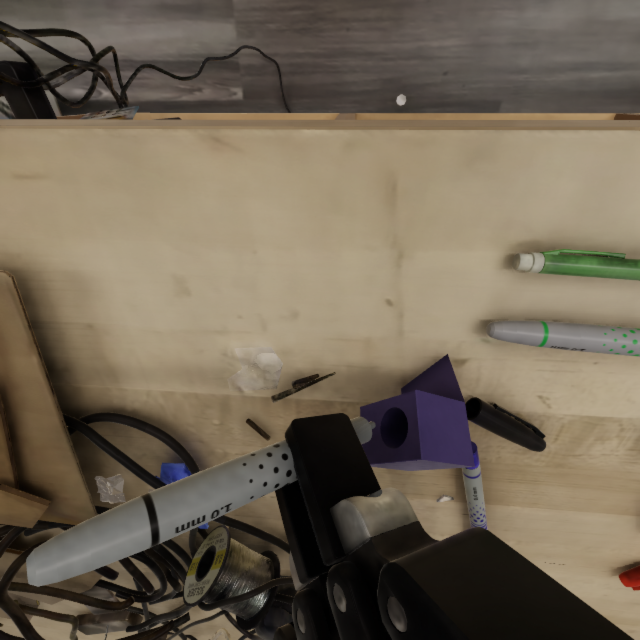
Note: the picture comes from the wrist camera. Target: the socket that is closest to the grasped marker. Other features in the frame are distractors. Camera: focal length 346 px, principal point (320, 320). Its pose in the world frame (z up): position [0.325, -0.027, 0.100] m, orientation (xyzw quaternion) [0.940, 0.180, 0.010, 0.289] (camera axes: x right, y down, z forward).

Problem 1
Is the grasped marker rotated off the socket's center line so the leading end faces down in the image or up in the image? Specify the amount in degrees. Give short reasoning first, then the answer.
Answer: Leading end at (374, 424)
50 mm back along its center line: (261, 471)
If it were straight, that would be at (253, 401)
The difference has a component of 65.9 px down in the image
At about 3.44 px/mm, that's 65.9 / 3.44 = 19.2 mm
Its rear end leans asin(19.2 / 50) = 23° that way, so its leading end points up in the image
Final answer: 23° up
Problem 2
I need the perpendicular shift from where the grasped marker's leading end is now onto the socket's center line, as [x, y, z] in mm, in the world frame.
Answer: [0.4, 1.0, 0.7]
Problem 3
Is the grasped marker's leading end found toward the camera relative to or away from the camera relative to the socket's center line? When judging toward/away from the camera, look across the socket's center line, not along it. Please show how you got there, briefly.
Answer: Leading end at (374, 424), socket at (393, 427)
Gap along the axis ≈ 8.7 mm
Pushed straight in, it lands at (391, 427)
Its miss has a component of 2.2 px away from the camera
Scale that way ≈ 1.74 px/mm
Offset = 2.2 / 1.74 = 1.3 mm
Final answer: away
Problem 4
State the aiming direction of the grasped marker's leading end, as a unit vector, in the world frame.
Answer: [0.77, -0.01, -0.64]
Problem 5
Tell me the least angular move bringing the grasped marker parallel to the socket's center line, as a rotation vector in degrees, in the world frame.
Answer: [-6, -22, -7]
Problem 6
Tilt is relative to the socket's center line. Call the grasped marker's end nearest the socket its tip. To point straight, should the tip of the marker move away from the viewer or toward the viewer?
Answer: toward
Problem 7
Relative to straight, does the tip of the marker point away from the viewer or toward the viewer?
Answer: away
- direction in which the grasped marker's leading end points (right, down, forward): [0.77, -0.09, 0.64]
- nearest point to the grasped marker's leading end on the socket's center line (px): (376, 424)
